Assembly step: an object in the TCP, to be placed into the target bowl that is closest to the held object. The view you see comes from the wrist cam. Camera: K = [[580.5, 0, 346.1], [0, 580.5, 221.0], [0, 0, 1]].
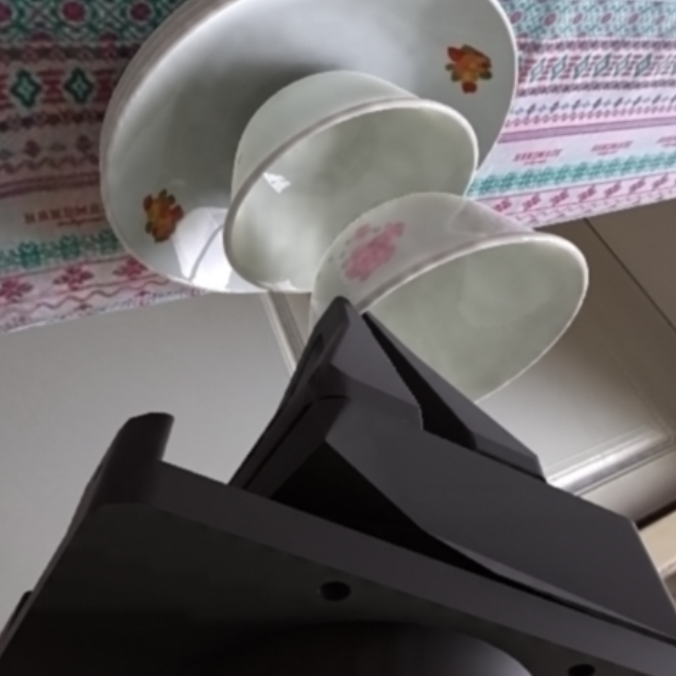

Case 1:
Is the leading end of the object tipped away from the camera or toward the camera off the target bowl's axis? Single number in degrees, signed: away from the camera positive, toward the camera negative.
7

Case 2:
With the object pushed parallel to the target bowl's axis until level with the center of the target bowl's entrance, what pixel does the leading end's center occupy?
[377, 223]

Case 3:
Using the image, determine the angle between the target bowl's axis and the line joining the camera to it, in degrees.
56°

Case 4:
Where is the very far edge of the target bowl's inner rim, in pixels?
[388, 263]

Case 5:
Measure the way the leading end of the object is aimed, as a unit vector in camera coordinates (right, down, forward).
[-0.36, -0.66, 0.66]

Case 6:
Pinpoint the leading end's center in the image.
[389, 243]

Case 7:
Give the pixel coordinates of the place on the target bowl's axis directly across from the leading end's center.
[370, 231]

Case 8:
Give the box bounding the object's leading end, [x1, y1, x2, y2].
[326, 192, 448, 288]

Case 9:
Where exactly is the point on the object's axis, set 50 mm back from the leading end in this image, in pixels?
[446, 341]

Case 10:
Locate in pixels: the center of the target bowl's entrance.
[358, 210]

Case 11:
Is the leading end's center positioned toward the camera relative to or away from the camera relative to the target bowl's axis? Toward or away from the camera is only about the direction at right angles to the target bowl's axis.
Away

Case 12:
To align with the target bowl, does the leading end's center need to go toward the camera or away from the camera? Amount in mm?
Toward, 15.1 mm
